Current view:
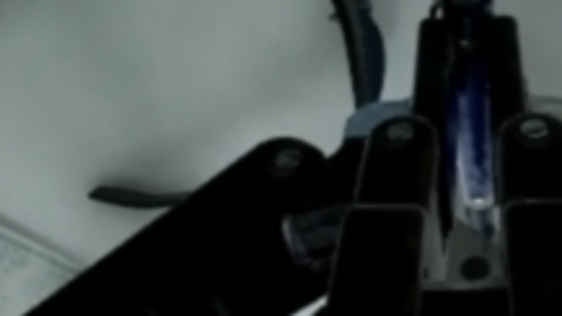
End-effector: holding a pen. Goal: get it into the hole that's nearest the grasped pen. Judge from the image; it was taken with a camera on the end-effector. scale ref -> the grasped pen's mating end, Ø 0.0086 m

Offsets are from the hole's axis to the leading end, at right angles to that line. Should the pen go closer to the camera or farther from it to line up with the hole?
Closer
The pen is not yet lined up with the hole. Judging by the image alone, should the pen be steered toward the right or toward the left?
Toward the left
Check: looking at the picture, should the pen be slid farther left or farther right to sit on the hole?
Farther left
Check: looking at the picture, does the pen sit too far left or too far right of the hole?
Too far right
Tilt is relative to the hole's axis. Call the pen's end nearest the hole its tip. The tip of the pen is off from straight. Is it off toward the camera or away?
away
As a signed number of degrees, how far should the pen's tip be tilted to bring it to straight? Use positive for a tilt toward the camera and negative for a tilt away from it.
+16.3°
